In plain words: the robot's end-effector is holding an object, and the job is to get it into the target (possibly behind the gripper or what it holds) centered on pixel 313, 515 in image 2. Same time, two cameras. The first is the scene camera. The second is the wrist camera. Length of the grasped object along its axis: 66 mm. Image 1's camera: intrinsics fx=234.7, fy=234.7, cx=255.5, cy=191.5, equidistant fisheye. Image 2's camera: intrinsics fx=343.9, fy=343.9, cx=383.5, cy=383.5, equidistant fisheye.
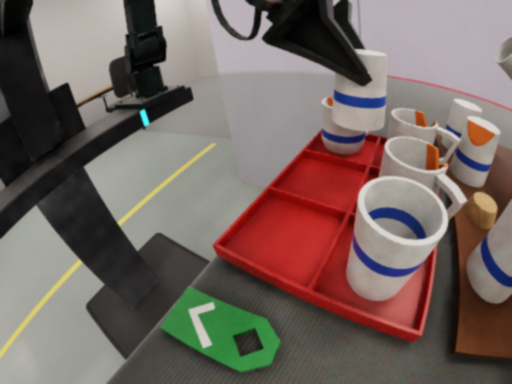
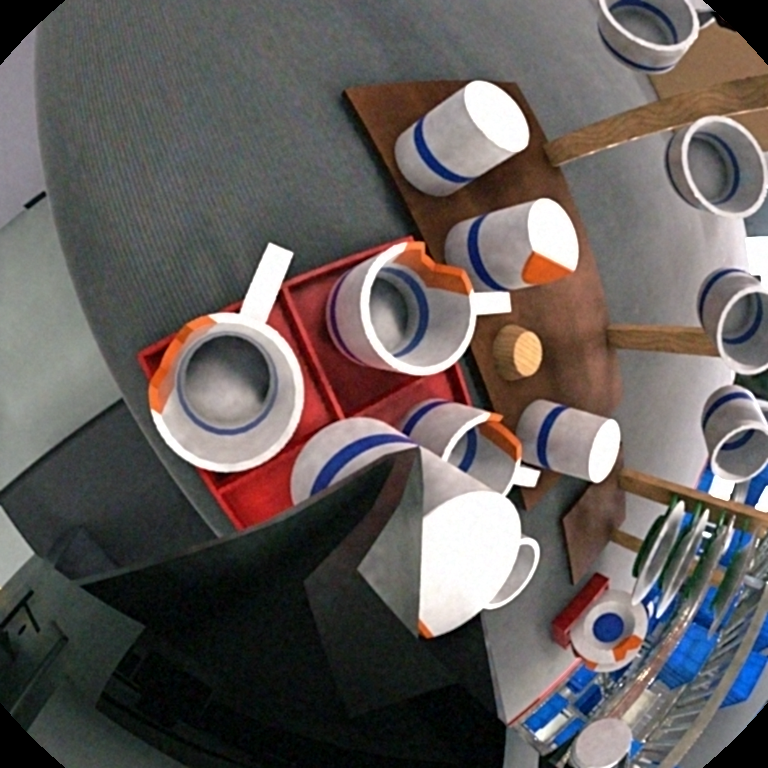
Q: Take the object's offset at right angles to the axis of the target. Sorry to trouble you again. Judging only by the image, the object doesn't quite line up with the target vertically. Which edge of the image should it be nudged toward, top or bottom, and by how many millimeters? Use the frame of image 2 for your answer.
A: Bottom, 40 mm
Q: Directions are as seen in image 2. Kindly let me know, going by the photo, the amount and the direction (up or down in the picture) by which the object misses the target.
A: Up, 40 mm
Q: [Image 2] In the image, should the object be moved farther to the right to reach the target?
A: No
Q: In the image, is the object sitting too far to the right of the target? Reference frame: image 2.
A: Yes
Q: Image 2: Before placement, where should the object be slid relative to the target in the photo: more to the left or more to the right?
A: It should be slid more to the left.
